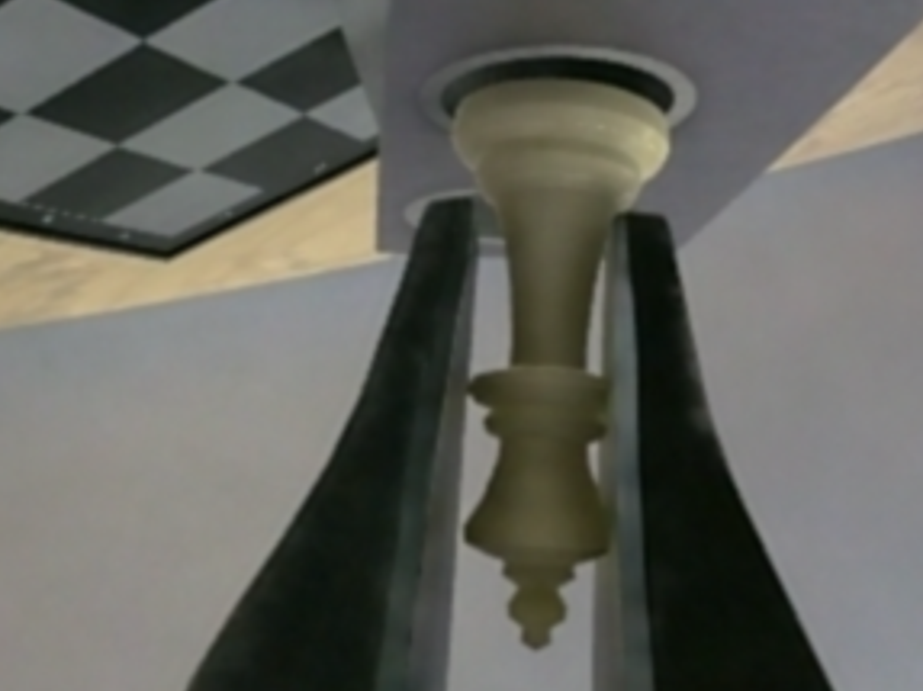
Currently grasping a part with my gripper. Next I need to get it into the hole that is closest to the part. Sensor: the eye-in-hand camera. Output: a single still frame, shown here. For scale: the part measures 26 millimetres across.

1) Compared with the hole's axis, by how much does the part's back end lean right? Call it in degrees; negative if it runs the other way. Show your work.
Leading end at x=561, y=122
50 mm back along its center line: x=539, y=545
If it were straight, that would be at x=570, y=545
The difference has a component of 30.9 px left
At about 9.27 px/mm, that's 30.9 / 9.27 = 3.3 mm
Its back end leans asin(3.3 / 50) = 4° that way, so its leading end points right
=> -4
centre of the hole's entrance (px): x=557, y=104
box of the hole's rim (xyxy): [439, 55, 675, 143]
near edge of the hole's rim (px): x=557, y=55
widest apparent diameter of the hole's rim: 236 px
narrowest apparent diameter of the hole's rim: 87 px
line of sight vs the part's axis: 67 degrees
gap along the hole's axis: 2.6 mm
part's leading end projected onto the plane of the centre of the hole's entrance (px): x=561, y=102
